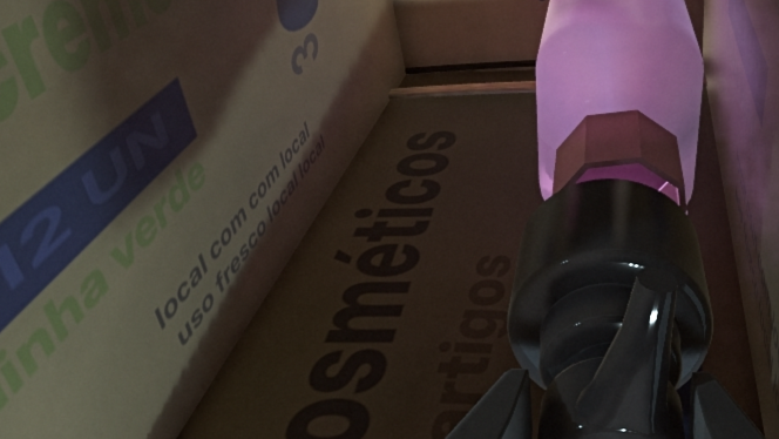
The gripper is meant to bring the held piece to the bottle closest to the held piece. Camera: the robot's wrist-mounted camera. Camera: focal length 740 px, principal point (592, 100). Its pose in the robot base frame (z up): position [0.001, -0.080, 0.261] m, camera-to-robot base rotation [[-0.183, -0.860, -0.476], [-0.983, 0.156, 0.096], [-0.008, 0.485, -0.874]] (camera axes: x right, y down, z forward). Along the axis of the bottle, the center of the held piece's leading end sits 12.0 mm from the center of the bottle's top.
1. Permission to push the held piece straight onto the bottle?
Not yet. Swing the held piece's rear end 4 degrees further from the camera, pivoting on its leading end. Move the held piece 3 mm to the right. Then push it straight on.

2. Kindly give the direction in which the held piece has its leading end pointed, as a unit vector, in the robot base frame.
[-0.06, 0.01, -1.00]

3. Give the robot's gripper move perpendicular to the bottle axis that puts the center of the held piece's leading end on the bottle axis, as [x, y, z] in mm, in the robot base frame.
[0.1, -2.6, 0.0]

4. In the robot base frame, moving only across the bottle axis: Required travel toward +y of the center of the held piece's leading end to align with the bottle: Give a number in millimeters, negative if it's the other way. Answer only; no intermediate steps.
-3

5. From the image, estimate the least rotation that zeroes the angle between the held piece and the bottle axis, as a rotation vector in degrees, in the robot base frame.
[0, -4, 0]

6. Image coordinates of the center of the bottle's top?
(620, 215)

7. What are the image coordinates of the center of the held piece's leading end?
(609, 255)

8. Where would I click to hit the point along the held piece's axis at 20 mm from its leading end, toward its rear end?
(610, 327)

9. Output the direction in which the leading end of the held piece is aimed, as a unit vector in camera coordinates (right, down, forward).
[0.01, -0.43, 0.90]

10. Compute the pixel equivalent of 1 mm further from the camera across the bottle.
3.8

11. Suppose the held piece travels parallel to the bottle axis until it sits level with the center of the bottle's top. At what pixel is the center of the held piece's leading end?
(608, 217)

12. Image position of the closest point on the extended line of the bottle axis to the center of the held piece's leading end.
(622, 253)
